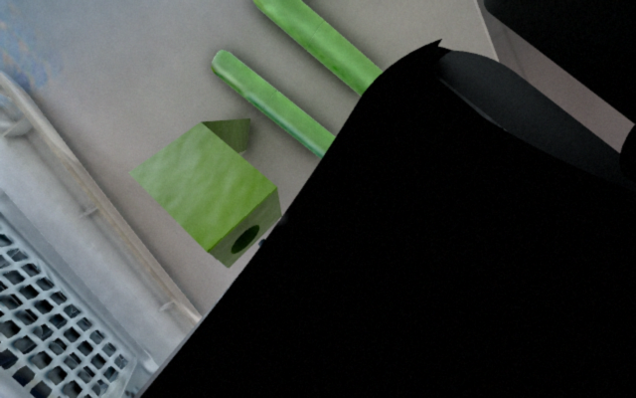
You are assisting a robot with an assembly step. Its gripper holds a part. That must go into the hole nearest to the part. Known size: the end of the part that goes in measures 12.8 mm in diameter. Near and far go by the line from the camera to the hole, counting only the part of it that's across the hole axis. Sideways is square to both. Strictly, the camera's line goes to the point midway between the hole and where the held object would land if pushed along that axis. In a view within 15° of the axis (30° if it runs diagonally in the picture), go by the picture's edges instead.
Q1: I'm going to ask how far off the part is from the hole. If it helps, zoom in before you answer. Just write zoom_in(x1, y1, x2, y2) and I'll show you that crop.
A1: zoom_in(190, 170, 290, 270)
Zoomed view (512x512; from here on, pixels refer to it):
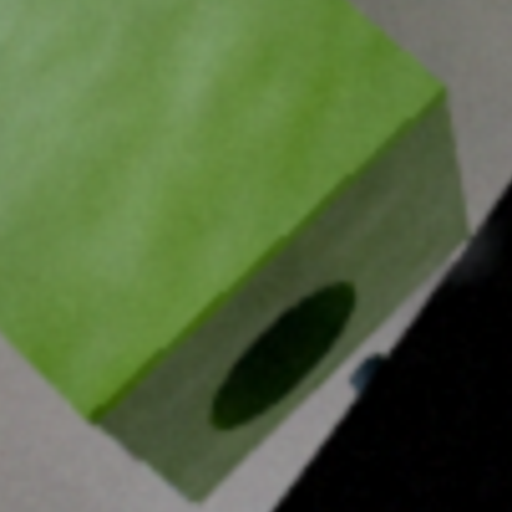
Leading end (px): [364, 368]
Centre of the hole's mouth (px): [286, 356]
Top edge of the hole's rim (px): [354, 285]
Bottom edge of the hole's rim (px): [215, 429]
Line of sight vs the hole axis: 70.9°
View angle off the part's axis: 73.7°
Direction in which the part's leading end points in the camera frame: [-0.76, -0.61, 0.23]
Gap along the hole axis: 3.0 mm
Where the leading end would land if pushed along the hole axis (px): [338, 344]

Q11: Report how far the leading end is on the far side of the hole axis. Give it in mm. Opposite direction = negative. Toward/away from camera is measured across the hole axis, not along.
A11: 7.5

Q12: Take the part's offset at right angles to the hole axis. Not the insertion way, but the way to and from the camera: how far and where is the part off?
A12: 7.5 mm too far from the camera

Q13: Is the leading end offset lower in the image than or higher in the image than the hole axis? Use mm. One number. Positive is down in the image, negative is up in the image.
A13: -3.5

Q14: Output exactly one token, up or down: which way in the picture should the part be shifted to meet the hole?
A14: down
